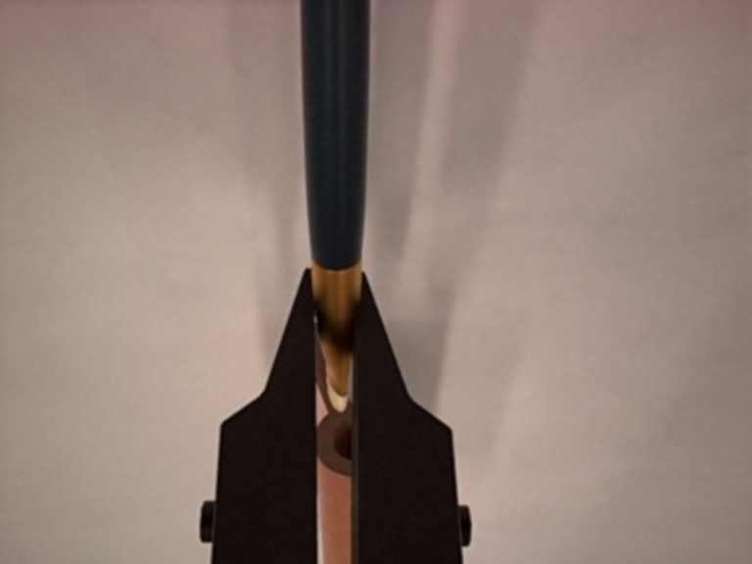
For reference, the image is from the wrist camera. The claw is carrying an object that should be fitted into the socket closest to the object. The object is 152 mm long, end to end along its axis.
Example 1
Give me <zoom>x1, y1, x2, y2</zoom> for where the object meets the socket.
<zoom>190, 280, 400, 490</zoom>
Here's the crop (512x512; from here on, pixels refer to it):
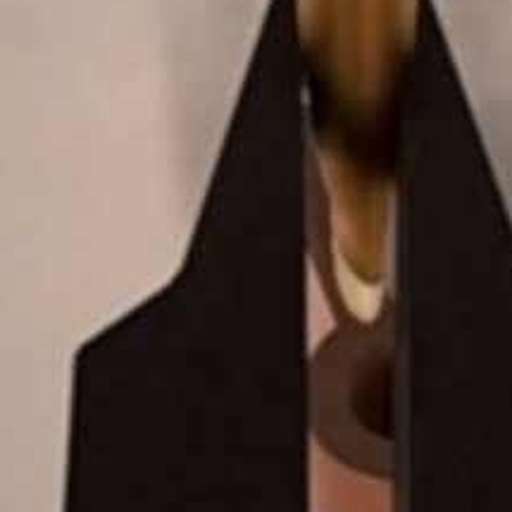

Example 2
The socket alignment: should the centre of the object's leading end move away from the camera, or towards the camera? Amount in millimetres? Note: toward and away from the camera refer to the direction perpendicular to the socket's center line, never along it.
4.2 mm towards

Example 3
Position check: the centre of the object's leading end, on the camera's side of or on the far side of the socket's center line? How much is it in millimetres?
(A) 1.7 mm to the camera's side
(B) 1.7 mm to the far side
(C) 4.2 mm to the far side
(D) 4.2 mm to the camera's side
C

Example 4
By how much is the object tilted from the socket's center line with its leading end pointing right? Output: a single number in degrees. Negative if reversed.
-1

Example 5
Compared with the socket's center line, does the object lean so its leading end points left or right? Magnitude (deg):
1 degree left

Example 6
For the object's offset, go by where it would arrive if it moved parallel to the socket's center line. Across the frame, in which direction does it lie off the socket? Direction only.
left

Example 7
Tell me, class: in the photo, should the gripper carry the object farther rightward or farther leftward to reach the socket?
It should carry it farther rightward.

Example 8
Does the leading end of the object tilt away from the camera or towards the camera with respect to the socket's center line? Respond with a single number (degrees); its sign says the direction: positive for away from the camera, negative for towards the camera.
1
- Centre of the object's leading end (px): (357, 306)
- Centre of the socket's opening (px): (401, 389)
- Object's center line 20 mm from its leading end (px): (357, 159)
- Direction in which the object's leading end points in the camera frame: [-0.03, 0.61, 0.79]
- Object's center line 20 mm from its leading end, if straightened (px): (352, 153)
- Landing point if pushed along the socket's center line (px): (359, 343)
